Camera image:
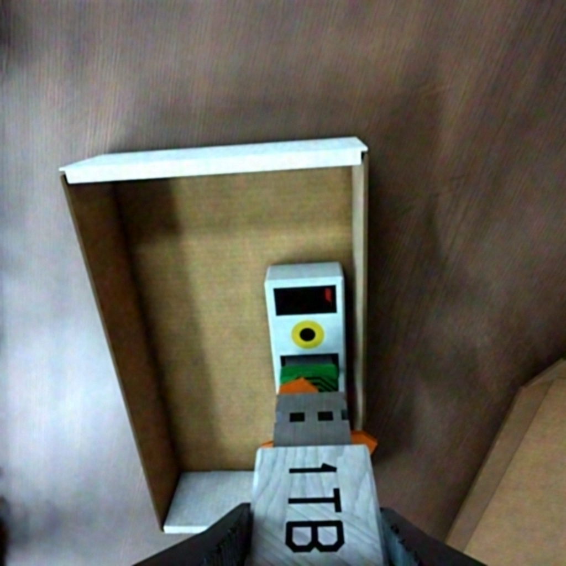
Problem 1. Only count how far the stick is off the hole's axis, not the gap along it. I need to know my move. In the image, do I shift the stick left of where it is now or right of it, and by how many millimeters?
Left of it, 2.9 mm
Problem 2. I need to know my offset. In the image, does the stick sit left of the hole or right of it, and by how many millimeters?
Right of it, 2.9 mm
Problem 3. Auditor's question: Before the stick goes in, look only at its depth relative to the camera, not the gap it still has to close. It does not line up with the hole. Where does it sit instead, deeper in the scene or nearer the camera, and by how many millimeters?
Deeper in the scene, 10.1 mm
